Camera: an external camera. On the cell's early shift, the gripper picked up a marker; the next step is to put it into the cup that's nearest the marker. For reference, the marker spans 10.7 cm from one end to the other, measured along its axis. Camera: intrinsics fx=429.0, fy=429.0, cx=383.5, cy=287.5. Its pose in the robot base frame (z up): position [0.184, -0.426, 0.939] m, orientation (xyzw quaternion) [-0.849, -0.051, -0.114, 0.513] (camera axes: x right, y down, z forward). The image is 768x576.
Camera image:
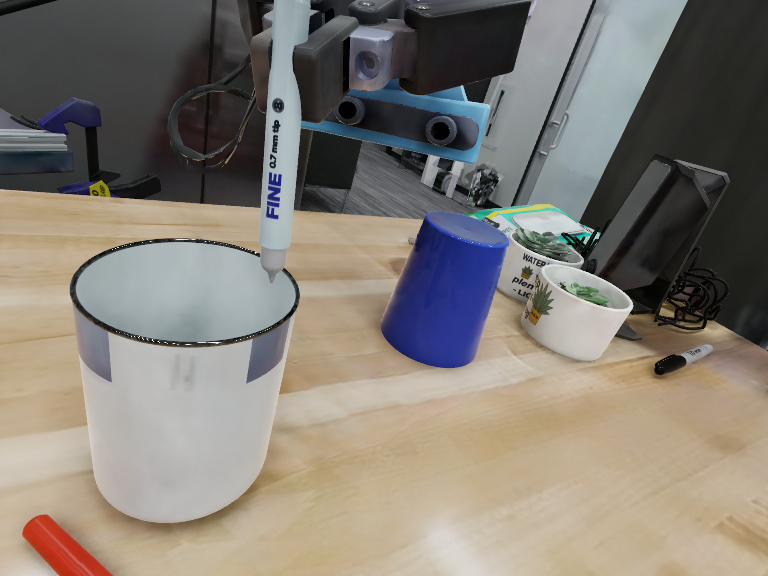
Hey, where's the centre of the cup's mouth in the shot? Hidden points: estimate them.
(196, 282)
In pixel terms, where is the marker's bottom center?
(271, 283)
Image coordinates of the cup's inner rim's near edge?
(181, 341)
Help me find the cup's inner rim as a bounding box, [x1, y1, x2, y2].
[75, 240, 295, 340]
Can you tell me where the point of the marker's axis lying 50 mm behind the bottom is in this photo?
(282, 136)
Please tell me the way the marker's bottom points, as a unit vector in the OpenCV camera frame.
[-0.17, 0.90, 0.40]
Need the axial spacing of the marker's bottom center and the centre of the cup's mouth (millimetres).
6.7 mm
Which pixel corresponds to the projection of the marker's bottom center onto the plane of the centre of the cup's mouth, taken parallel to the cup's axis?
(269, 299)
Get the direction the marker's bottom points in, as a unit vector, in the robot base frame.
[0.07, -0.06, -1.00]
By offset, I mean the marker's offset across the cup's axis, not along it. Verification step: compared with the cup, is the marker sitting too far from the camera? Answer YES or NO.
NO
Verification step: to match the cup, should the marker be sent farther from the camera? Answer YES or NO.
YES
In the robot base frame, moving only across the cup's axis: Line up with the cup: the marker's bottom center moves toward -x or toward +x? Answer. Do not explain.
-x
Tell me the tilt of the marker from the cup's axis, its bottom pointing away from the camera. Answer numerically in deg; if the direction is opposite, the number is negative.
-4.4
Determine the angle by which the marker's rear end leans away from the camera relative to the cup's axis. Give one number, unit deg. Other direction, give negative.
4.4
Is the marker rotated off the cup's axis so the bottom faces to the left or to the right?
Right
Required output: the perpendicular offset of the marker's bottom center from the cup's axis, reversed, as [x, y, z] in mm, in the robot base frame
[-26.1, 1.8, 0.0]
